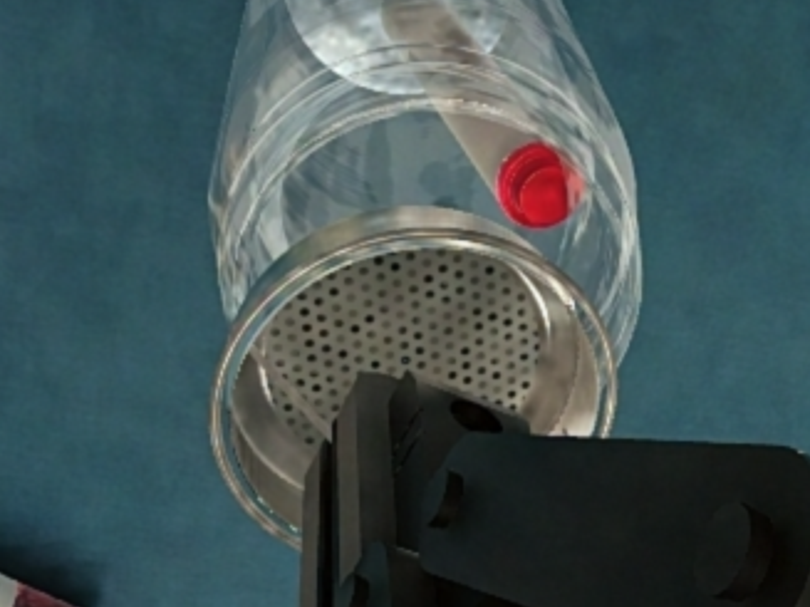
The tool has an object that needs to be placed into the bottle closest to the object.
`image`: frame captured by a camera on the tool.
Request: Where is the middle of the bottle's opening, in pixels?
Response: (437, 297)
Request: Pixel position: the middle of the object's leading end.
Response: (405, 358)
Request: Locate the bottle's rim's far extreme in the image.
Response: (451, 456)
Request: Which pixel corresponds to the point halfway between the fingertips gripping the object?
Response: (416, 476)
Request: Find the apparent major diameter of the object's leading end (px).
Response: 335 px
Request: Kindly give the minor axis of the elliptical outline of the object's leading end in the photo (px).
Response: 282 px
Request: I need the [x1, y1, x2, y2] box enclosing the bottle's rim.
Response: [244, 111, 624, 455]
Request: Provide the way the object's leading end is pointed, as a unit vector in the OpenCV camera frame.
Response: [-0.27, -0.59, 0.76]
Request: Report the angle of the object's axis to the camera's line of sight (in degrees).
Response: 33 deg
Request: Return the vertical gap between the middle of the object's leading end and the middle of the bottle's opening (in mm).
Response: 15.8 mm
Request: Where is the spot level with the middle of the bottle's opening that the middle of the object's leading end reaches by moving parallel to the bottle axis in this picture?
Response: (401, 305)
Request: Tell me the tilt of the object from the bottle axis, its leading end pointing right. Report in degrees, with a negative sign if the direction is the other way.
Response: -6
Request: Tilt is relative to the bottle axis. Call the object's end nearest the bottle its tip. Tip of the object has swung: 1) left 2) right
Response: 1
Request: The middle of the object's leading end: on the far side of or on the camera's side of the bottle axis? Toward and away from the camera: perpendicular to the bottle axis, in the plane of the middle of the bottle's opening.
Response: Far side
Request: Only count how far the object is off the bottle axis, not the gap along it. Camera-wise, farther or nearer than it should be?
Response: Farther
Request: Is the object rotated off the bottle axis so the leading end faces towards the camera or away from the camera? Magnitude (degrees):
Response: Towards, 4 deg
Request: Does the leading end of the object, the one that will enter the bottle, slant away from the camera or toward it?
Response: toward
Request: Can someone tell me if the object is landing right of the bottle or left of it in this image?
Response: It's landing left of it.
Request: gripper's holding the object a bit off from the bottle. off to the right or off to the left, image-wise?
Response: to the left
